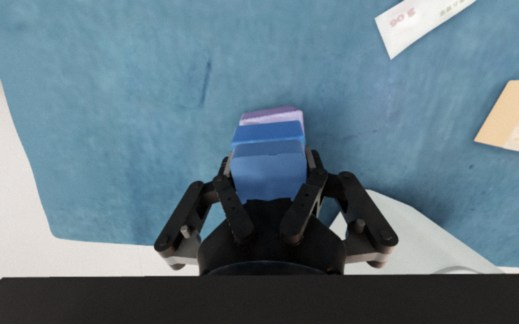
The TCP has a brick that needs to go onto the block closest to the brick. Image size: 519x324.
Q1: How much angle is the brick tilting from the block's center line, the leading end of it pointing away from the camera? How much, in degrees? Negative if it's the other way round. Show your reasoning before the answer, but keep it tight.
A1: If it were straight, the brick would be seen about 18° from end-on
It's seen about 33° from end-on
Its tail end leans 33 - 18 = 15° further from the camera, so its leading end points nearer to the camera
So: -15
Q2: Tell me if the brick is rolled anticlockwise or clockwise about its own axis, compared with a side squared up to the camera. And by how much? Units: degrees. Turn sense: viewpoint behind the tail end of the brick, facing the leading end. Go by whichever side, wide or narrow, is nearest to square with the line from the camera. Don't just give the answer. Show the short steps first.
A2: Across its leading end, its midline runs from [240, 152] to [300, 148]
Square to the camera, that would run from [240, 150] to [300, 150]
So it's rolled about 6° anticlockwise
So: Anticlockwise, 6 degrees
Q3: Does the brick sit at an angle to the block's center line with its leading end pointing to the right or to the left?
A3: Right
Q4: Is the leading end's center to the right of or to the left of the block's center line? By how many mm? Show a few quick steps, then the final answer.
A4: Leading end at [270, 150], block at [275, 146]
Gap along the axis ≈ 15.3 mm
Pushed straight on, it lands at [269, 146]
Its miss has a component of 5.5 px to the left
Scale that way ≈ 0.89 px/mm
Offset = 5.5 / 0.89 = 6.2 mm
So: Left, 6.2 mm
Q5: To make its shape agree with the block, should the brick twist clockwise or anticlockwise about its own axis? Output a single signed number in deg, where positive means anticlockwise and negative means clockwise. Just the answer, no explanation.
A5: 2
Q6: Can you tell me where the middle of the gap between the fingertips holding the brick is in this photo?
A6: [269, 156]
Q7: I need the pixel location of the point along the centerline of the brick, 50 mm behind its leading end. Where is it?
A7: [269, 182]
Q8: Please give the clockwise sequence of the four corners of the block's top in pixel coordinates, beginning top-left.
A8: [239, 121], [302, 110], [307, 169], [250, 178]
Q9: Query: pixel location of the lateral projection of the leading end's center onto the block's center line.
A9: [276, 150]
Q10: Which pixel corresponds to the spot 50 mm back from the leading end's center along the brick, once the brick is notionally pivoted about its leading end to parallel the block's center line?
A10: [275, 168]
